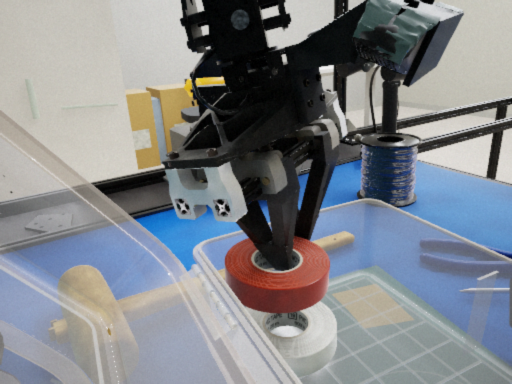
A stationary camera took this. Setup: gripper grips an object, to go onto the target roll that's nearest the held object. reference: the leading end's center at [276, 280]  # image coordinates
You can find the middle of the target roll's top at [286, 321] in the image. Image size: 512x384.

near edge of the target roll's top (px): [288, 359]
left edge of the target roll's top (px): [236, 322]
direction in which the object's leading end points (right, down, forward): [0.01, 0.93, 0.37]
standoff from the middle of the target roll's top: 35.5 mm
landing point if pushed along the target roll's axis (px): [278, 321]
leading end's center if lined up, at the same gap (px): [285, 280]
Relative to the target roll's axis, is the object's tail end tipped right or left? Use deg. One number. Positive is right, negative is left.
2.9
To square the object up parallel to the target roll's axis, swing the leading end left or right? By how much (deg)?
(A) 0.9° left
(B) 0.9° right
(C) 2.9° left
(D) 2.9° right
D
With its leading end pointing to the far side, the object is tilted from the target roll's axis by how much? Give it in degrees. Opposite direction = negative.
1.0
